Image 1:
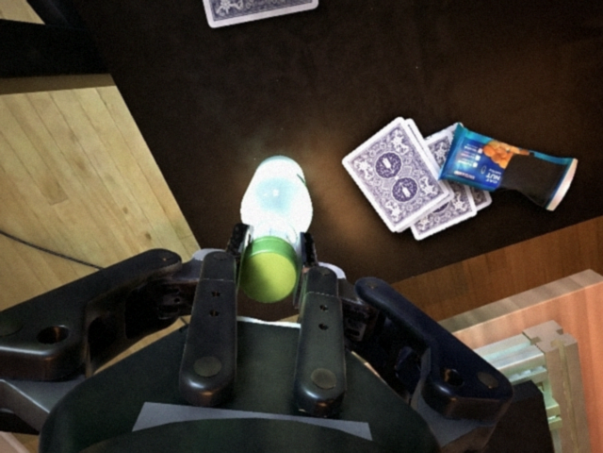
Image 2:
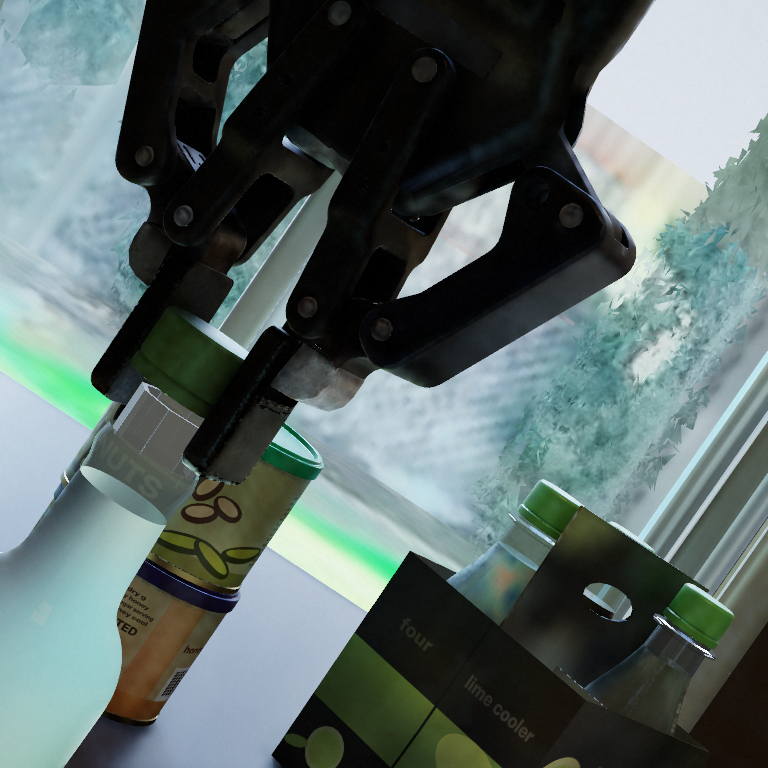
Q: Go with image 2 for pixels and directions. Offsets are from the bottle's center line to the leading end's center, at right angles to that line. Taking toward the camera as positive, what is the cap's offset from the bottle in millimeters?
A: 0.8 mm

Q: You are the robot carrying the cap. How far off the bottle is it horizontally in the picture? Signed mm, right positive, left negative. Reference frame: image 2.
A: -2.1 mm

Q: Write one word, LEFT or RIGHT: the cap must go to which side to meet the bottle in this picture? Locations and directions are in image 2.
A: RIGHT

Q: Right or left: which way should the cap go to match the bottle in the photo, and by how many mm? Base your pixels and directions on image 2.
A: Right, 2.1 mm
